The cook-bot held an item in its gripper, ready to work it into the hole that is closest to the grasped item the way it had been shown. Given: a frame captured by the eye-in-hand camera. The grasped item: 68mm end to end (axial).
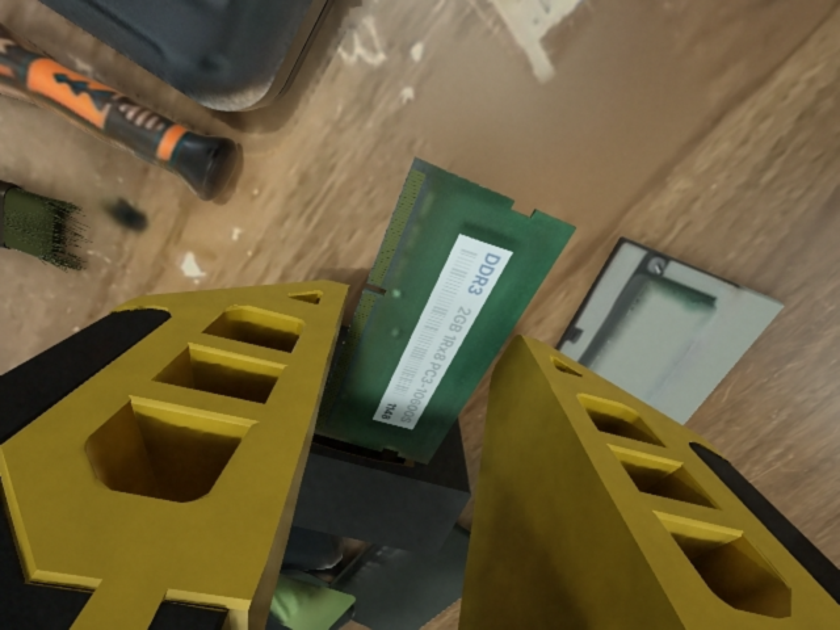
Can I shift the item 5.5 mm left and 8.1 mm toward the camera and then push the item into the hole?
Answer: Not yet. That move goes the wrong way. Tilt the item's back end 3° left and 7° away from the camera, pivoting on its leading end. Shift the item 5.5 mm left and 8.1 mm away from the camera. Then push it straight in.
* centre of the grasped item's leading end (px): (370, 447)
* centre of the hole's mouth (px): (348, 444)

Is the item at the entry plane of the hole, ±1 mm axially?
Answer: no
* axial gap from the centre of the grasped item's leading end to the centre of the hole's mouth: 9.0 mm
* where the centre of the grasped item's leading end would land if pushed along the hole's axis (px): (359, 472)
